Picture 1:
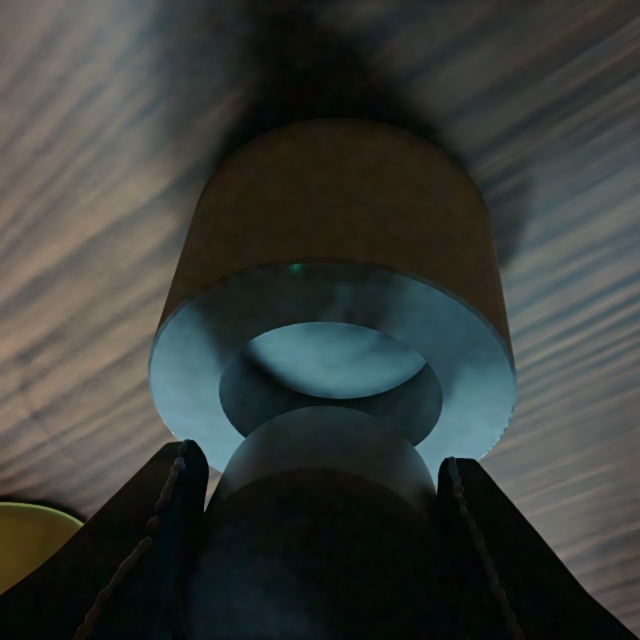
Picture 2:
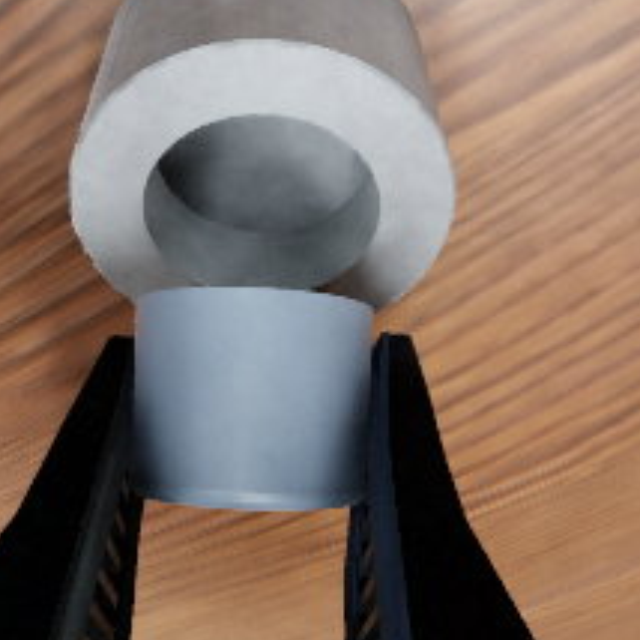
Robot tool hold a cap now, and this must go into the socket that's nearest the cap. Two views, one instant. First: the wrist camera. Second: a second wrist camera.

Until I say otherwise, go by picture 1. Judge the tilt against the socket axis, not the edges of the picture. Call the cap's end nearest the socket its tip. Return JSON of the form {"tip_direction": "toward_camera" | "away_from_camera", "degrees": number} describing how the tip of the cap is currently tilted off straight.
{"tip_direction": "away_from_camera", "degrees": 35}
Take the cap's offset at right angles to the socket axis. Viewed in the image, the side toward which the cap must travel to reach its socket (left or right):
Left
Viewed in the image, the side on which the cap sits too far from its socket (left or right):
Right
